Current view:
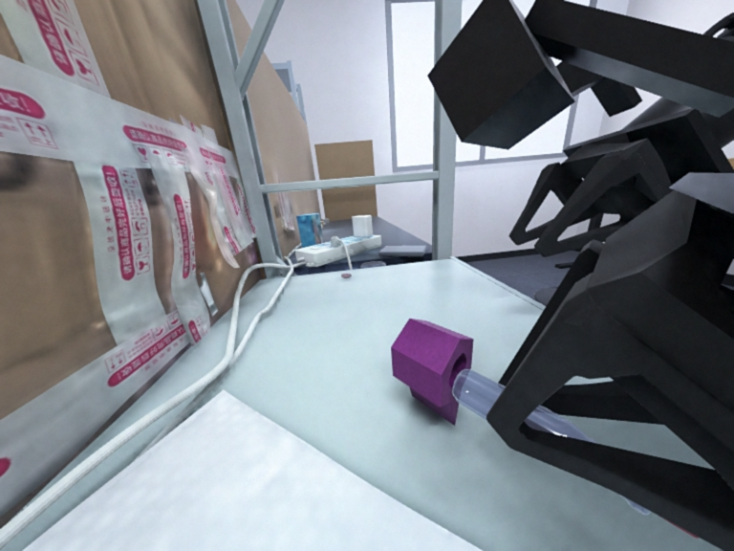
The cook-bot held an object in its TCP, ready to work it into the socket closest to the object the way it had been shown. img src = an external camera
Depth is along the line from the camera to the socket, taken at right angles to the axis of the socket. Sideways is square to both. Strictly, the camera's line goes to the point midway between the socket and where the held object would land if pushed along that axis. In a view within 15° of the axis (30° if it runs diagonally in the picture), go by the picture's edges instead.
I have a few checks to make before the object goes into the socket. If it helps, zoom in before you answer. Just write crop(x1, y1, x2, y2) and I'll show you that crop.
crop(420, 300, 560, 440)
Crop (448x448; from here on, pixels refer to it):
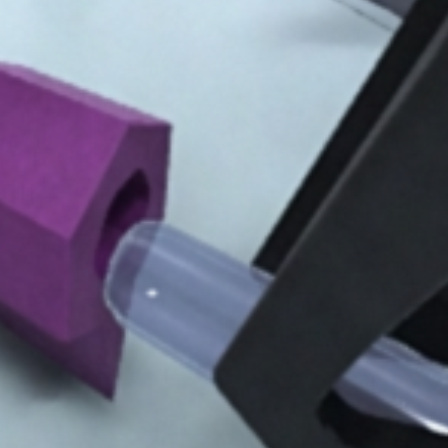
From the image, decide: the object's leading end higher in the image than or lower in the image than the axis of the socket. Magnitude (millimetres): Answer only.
5.4 mm lower
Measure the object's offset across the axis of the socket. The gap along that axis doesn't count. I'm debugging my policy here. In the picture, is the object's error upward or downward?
Downward
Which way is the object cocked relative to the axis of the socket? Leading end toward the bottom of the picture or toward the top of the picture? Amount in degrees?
1° up
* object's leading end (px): (118,260)
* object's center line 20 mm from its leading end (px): (243,331)
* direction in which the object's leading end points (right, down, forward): [-0.67, -0.21, 0.71]
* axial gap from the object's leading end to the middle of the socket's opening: 1.2 mm
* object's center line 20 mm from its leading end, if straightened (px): (244,329)
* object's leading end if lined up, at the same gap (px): (129,230)
